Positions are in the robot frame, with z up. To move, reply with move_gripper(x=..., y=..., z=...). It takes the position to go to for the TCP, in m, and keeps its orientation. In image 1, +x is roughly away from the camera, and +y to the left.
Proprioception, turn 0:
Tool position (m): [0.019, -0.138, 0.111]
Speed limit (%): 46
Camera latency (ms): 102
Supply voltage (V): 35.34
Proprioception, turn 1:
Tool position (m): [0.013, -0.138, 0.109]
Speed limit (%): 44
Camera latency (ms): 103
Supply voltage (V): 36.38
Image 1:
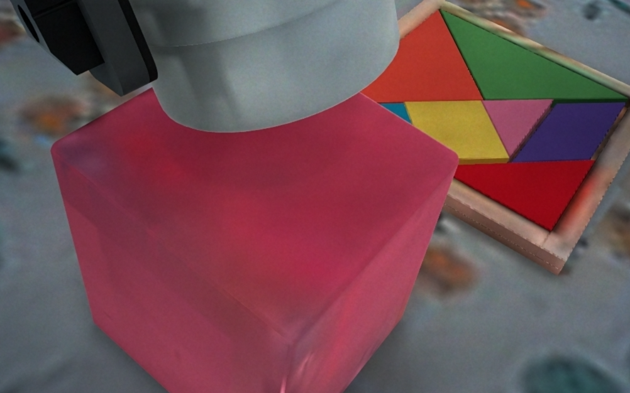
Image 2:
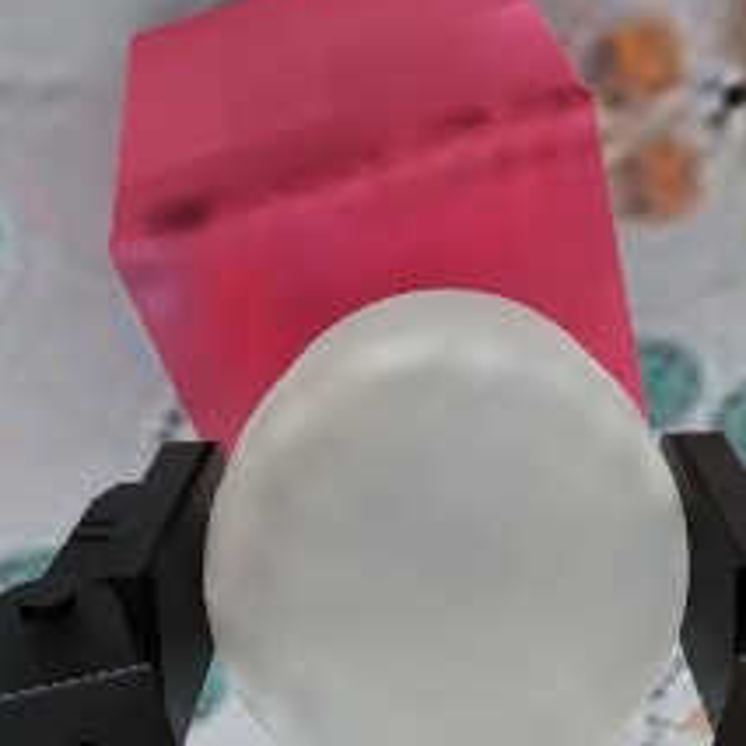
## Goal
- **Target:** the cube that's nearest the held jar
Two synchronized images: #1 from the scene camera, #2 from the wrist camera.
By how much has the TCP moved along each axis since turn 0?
[-0.006, 0.000, -0.002]
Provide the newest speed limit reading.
44%
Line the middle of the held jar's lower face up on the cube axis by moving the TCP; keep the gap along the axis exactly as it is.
move_gripper(x=0.013, y=-0.138, z=0.109)
